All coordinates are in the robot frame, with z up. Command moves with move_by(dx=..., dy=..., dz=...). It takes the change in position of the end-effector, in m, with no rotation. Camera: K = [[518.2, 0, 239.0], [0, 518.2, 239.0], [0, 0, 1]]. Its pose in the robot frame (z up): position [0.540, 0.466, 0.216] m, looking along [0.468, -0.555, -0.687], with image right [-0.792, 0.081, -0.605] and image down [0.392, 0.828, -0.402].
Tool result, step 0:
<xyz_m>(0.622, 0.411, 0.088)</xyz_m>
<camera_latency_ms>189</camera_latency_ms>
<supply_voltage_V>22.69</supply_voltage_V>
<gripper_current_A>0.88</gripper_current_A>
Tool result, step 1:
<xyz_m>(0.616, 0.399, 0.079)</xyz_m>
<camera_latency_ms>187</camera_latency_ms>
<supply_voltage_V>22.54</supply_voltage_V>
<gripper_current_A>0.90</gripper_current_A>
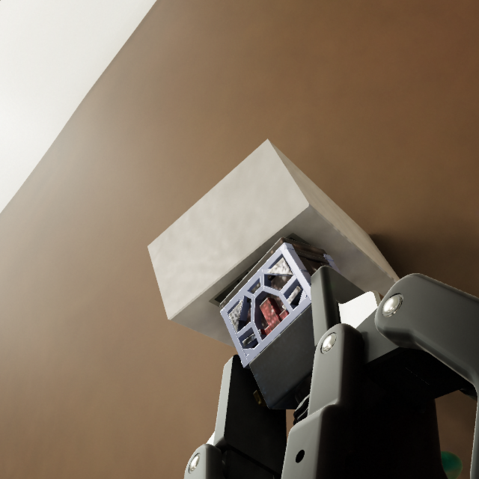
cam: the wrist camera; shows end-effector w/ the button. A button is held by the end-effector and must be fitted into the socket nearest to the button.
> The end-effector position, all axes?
(0.616, 0.399, 0.079)
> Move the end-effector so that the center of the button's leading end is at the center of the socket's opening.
move_by(dx=0.004, dy=-0.003, dz=-0.007)
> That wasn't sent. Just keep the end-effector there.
move_by(dx=0.000, dy=0.000, dz=0.000)
